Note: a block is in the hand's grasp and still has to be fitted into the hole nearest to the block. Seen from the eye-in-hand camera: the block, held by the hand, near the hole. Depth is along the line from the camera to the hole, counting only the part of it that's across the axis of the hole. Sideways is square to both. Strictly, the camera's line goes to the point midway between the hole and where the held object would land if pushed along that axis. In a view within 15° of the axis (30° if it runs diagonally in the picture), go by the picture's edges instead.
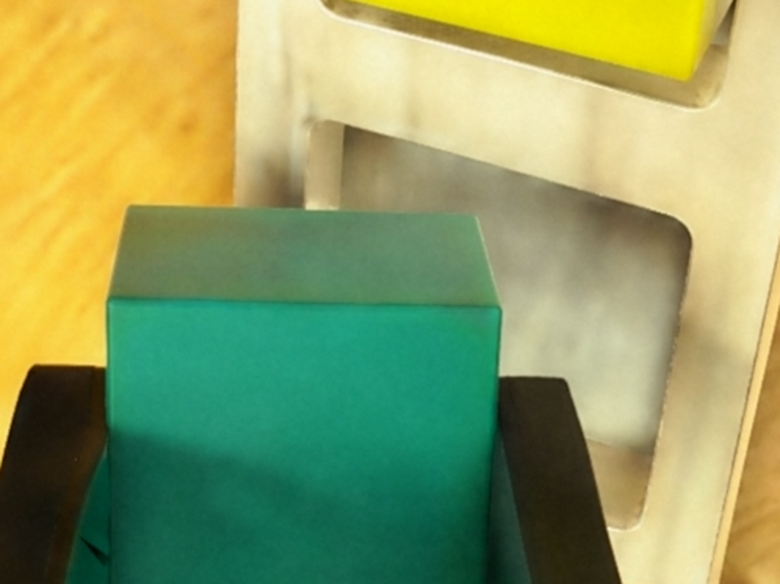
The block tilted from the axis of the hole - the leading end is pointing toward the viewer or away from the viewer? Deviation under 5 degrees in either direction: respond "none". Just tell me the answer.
Away
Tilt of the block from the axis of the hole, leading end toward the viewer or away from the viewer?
Away
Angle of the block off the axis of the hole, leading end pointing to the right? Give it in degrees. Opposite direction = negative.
-15
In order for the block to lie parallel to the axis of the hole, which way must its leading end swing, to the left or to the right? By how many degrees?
Right, 15 degrees
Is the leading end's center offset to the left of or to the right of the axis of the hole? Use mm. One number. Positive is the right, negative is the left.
-12.2
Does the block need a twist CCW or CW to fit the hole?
It needs a 4° twist CW.
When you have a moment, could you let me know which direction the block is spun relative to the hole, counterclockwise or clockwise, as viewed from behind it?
Counterclockwise
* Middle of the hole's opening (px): (481, 333)
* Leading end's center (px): (299, 377)
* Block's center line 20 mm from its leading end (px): (301, 472)
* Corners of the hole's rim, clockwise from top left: (309, 112), (699, 221), (639, 536), (295, 427)
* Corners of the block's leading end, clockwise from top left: (125, 201), (479, 211), (459, 538), (126, 536)
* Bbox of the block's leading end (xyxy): [125, 201, 479, 538]
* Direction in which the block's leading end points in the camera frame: [-0.11, -0.36, 0.93]
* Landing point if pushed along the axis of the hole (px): (354, 298)
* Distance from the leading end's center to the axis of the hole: 13.3 mm
